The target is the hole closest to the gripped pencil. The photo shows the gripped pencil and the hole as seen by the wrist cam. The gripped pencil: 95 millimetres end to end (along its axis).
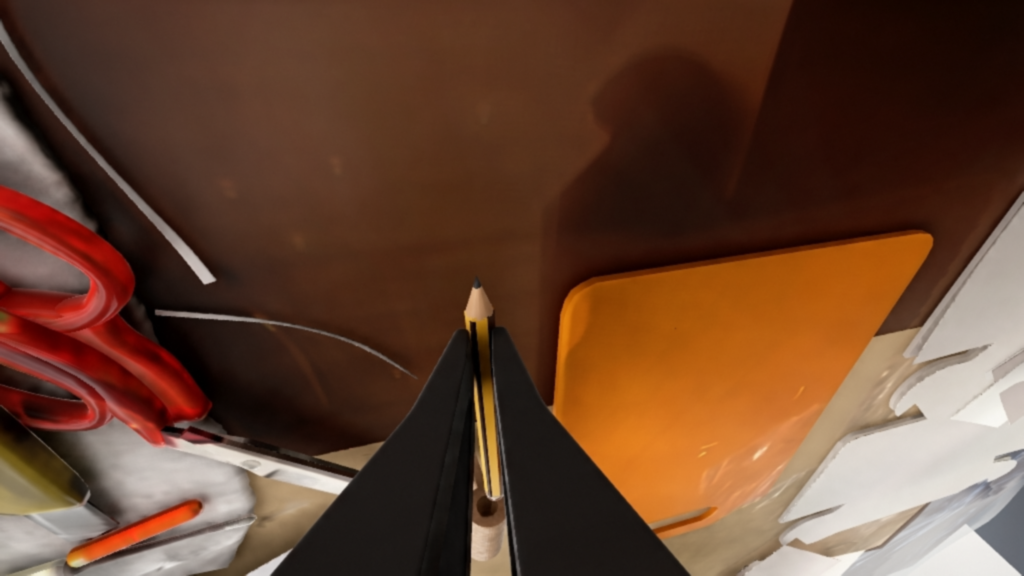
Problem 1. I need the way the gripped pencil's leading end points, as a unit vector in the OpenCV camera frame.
[0.02, 0.78, 0.62]

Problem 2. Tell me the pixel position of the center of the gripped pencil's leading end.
[495, 493]

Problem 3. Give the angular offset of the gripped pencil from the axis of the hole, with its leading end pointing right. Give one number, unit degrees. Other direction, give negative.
+6

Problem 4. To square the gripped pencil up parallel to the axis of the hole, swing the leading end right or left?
left

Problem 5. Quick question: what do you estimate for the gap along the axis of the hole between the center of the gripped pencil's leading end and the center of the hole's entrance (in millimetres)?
8.6

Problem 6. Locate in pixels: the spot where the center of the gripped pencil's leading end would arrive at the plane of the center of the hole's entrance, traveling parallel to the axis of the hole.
[493, 506]

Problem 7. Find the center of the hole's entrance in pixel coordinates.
[487, 505]

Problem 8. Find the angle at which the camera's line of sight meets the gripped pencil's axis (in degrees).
26

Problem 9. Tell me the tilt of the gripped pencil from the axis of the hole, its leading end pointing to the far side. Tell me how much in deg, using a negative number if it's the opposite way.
+5

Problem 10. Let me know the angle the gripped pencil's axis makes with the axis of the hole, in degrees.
8
